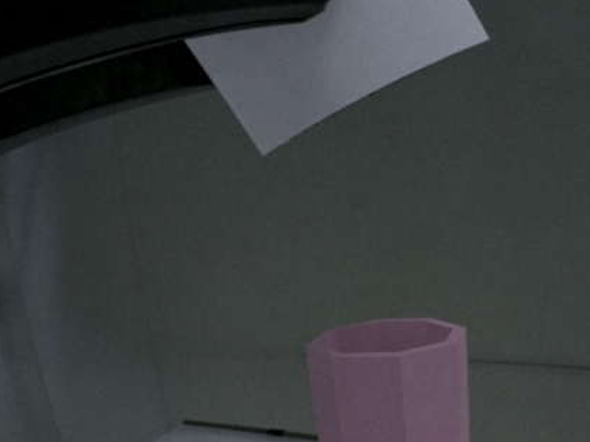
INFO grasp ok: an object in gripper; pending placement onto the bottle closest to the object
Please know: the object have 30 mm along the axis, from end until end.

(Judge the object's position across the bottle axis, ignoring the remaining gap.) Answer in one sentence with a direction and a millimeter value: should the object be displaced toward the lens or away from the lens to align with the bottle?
It should be displaced 8.5 mm away from the lens.
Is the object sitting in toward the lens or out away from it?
in
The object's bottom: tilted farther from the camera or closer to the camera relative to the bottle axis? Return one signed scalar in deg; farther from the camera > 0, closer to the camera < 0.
9.3
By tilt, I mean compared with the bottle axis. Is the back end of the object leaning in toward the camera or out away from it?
toward
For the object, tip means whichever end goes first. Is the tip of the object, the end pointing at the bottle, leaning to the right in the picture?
Yes
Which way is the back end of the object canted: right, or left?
It's canted left.
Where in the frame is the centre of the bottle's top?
x=385, y=335
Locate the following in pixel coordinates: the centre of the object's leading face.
x=373, y=92
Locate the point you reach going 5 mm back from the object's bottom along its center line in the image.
x=346, y=49
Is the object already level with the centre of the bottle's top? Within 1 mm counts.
No
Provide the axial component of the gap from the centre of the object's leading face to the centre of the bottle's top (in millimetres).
26.3
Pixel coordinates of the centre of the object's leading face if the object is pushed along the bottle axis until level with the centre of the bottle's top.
x=396, y=353
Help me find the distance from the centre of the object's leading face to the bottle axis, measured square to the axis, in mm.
8.6
